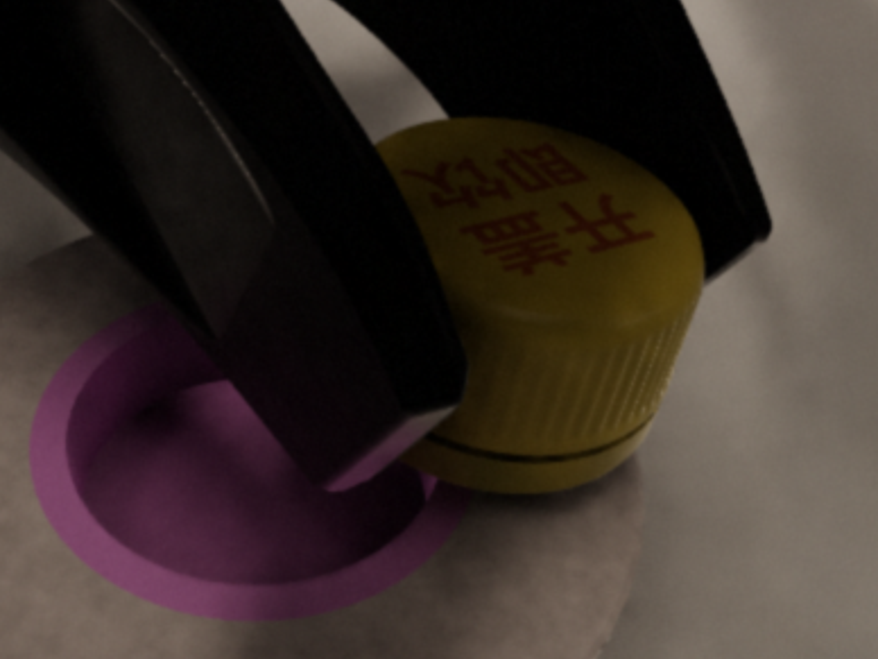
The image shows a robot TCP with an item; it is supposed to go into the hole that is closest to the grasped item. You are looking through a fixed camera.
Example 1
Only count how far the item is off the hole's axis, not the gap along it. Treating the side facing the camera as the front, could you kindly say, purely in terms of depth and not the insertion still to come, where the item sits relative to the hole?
Behind it
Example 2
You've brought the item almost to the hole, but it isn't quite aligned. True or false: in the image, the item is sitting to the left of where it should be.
False
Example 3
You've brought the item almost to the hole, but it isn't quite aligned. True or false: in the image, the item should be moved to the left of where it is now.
True
